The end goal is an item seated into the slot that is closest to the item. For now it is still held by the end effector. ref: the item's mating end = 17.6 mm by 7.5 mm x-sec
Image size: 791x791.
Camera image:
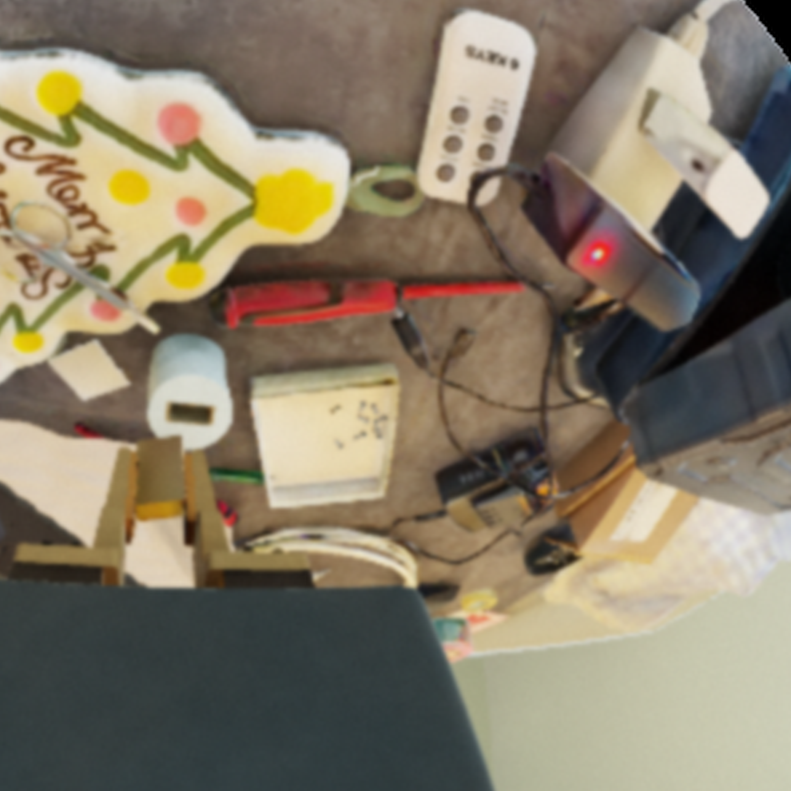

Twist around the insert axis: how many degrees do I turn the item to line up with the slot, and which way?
14°, clockwise
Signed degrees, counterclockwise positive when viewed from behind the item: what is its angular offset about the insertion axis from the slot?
+14
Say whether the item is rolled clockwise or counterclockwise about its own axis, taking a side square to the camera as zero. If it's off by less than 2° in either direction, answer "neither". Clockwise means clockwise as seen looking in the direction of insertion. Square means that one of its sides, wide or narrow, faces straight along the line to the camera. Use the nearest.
counterclockwise
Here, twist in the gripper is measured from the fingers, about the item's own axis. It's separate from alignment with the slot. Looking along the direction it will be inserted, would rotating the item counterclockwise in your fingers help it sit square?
No
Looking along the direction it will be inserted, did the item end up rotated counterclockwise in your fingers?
Yes
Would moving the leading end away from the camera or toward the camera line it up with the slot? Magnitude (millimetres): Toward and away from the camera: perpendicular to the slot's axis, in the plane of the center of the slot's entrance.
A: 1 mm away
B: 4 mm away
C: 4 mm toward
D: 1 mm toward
B
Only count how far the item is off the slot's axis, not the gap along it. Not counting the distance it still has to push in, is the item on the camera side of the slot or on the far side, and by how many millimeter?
On the camera side, 4 mm.
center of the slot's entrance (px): (190, 413)
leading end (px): (160, 445)
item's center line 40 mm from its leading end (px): (161, 509)
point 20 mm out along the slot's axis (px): (192, 436)
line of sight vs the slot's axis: 28°
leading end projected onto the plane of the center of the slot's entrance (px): (160, 407)
